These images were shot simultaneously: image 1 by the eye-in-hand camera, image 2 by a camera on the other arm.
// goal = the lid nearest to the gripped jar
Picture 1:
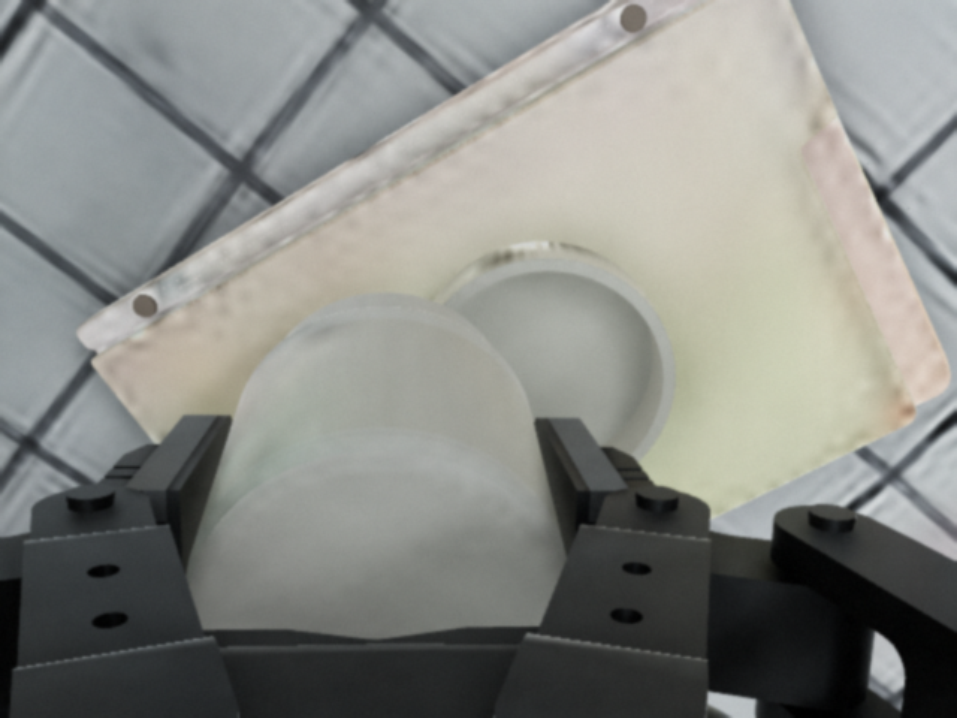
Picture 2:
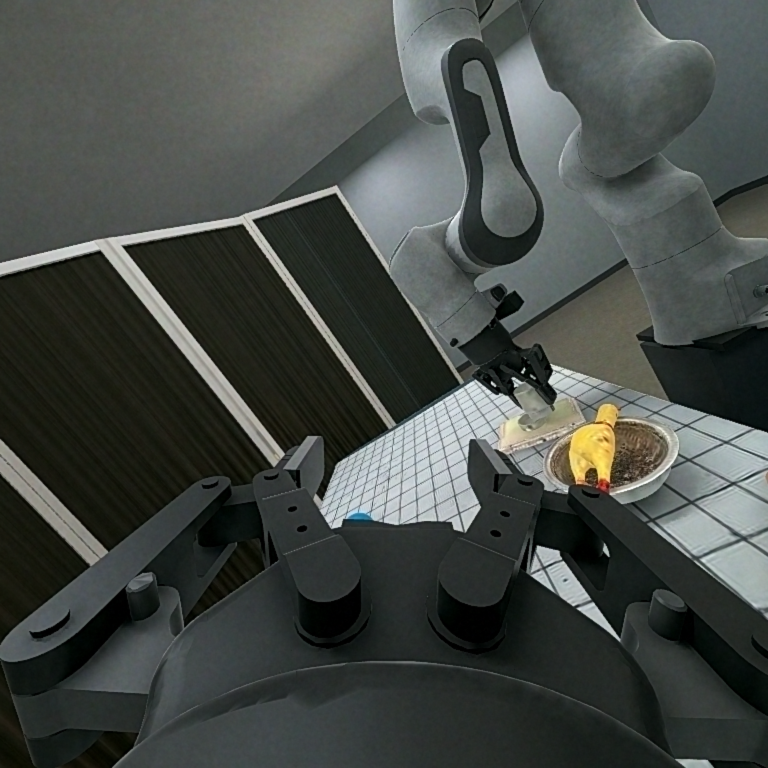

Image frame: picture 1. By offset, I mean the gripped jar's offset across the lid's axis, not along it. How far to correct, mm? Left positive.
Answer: -27.5 mm
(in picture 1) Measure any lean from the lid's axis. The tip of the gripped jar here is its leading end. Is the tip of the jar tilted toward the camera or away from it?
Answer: toward
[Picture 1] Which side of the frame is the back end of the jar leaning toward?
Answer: Right
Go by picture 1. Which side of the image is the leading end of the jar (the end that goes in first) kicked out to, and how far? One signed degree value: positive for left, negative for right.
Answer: 4°
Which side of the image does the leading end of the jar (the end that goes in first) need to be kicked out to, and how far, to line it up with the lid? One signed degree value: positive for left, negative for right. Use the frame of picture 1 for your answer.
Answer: -4°
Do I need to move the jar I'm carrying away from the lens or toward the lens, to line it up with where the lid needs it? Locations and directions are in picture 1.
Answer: I need to move it toward the lens.
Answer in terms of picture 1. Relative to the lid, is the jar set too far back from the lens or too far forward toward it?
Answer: Too far back from the lens, 1.0 mm.
